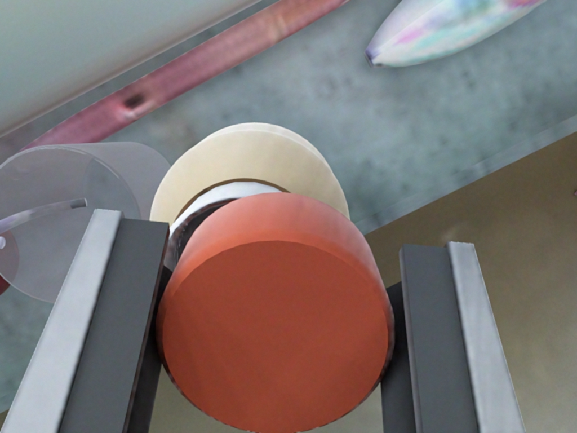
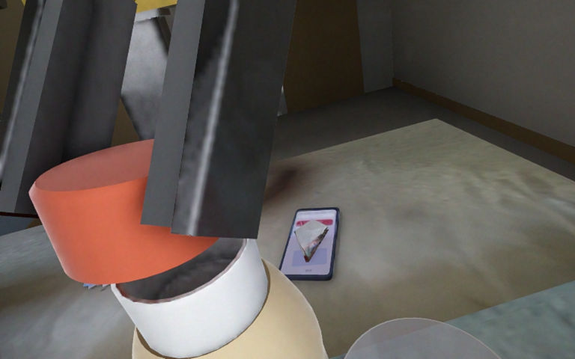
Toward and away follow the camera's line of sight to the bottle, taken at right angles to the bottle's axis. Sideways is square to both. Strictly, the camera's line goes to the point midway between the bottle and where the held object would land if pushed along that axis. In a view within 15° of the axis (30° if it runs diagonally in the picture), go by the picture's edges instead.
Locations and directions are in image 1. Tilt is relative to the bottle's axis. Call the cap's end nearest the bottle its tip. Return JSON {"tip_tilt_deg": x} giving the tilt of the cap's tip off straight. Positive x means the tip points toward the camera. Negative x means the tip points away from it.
{"tip_tilt_deg": 9}

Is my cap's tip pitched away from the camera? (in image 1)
No.

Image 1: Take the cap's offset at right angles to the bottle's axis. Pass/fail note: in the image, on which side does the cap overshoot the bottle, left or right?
Right

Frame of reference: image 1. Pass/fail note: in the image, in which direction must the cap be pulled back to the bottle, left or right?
Left
